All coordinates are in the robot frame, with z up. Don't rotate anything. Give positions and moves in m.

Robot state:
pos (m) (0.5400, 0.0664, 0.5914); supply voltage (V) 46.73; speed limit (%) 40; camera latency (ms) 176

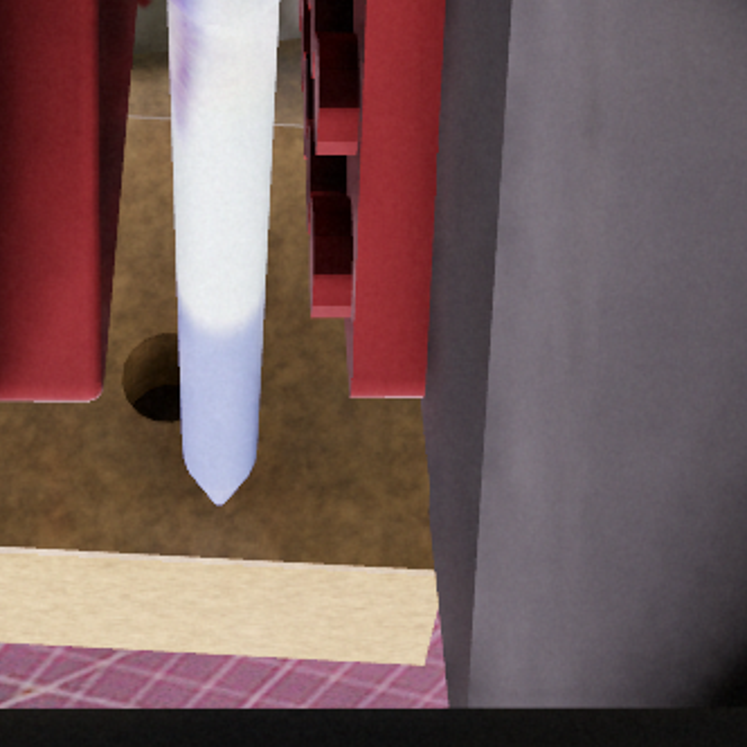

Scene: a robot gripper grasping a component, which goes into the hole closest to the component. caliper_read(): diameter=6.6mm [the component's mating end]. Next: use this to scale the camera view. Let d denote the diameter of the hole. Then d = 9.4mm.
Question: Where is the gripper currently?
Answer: (0.5400, 0.0664, 0.5914)
